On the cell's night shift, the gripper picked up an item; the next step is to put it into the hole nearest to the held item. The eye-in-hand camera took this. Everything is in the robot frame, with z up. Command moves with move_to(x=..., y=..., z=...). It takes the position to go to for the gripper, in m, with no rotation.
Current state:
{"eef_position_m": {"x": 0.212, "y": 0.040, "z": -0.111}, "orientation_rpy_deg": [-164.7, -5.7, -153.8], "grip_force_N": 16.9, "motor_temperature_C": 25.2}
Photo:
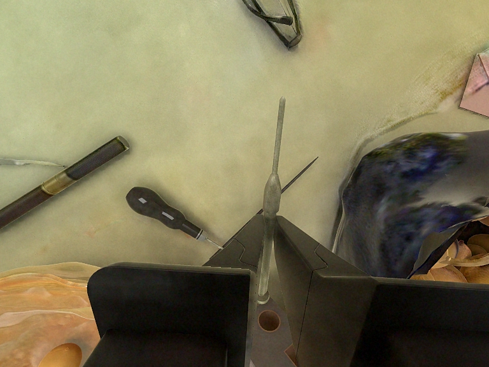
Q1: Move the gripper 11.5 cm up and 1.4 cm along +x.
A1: move_to(x=0.226, y=0.040, z=0.004)
